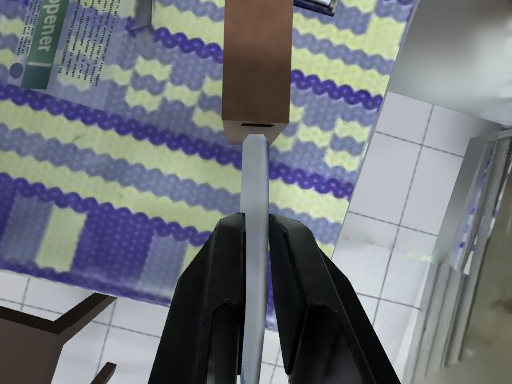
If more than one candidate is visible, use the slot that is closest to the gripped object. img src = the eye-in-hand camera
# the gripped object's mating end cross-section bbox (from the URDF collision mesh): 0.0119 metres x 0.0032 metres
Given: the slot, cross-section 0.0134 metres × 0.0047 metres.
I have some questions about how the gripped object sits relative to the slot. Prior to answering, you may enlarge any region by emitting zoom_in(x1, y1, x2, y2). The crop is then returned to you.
zoom_in(190, 100, 330, 240)
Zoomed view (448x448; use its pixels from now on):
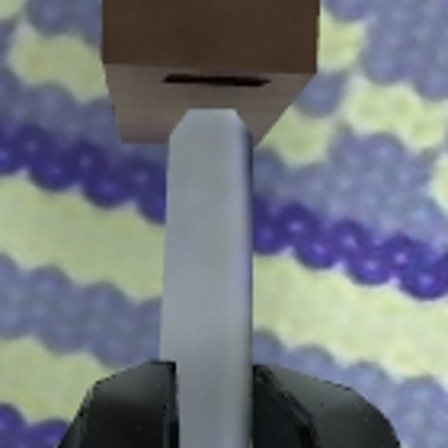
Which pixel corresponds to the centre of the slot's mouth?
(216, 80)
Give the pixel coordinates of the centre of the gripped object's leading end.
(211, 111)
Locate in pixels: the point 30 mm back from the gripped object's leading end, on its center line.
(205, 345)
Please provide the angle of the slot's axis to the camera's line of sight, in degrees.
77 degrees
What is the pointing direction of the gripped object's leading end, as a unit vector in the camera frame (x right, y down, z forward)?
[0.03, -1.00, 0.09]
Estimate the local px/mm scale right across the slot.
8.1
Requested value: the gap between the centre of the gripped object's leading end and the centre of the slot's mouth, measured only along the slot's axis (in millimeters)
3 mm
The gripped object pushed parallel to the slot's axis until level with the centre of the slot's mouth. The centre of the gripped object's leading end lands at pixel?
(212, 87)
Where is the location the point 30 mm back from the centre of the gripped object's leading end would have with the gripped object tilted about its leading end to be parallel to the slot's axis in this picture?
(204, 344)
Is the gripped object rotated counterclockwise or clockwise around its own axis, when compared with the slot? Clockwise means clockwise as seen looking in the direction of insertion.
Counterclockwise
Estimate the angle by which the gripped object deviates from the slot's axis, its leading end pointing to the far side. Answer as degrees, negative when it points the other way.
7
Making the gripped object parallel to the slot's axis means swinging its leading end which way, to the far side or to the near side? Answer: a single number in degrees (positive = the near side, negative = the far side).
7
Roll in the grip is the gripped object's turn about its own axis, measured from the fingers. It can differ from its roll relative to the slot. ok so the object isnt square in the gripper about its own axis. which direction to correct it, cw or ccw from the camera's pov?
cw
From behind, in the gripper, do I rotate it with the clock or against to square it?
with
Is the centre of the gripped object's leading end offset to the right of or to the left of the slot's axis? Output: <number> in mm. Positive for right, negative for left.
0
